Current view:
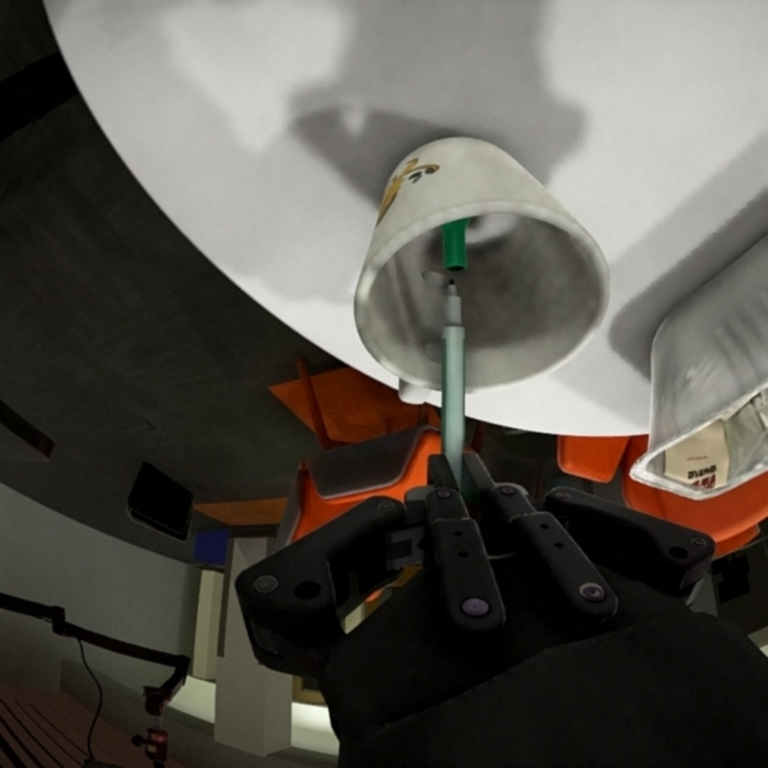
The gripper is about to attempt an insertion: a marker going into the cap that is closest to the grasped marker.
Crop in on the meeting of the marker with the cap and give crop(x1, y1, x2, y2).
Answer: crop(380, 230, 510, 360)
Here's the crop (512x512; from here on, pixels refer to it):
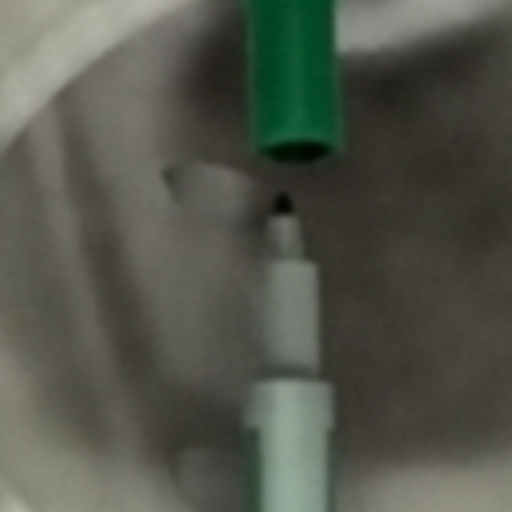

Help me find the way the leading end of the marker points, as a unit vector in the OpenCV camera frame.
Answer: [0.00, -1.00, -0.03]

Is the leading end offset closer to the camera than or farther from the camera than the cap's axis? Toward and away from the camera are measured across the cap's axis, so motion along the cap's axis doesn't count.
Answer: Closer

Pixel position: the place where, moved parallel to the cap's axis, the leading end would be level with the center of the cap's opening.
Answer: (280, 141)

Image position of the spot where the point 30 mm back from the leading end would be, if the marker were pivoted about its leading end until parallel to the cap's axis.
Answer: (291, 461)

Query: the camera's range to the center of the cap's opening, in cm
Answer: 17.9 cm

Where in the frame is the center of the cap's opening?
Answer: (297, 151)

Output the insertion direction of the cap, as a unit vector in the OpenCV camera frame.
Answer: [0.00, -1.00, 0.05]

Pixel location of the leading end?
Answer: (282, 192)

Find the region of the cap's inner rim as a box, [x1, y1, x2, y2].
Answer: [266, 140, 329, 161]

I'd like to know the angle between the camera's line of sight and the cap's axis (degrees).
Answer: 70 degrees
